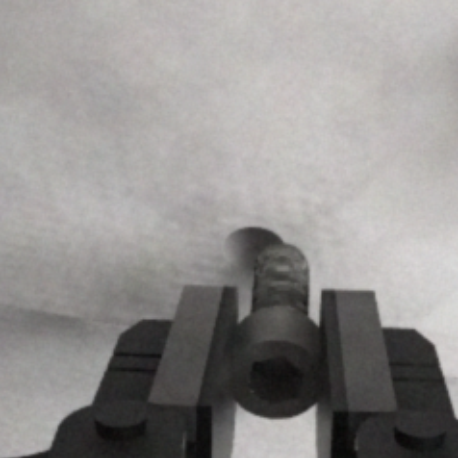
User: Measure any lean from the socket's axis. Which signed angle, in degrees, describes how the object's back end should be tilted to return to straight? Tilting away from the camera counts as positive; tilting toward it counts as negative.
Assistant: +16°
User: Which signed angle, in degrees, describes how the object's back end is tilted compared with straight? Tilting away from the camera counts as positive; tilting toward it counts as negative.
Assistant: -16°
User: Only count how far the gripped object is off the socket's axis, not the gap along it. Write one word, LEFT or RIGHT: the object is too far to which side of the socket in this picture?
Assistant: RIGHT
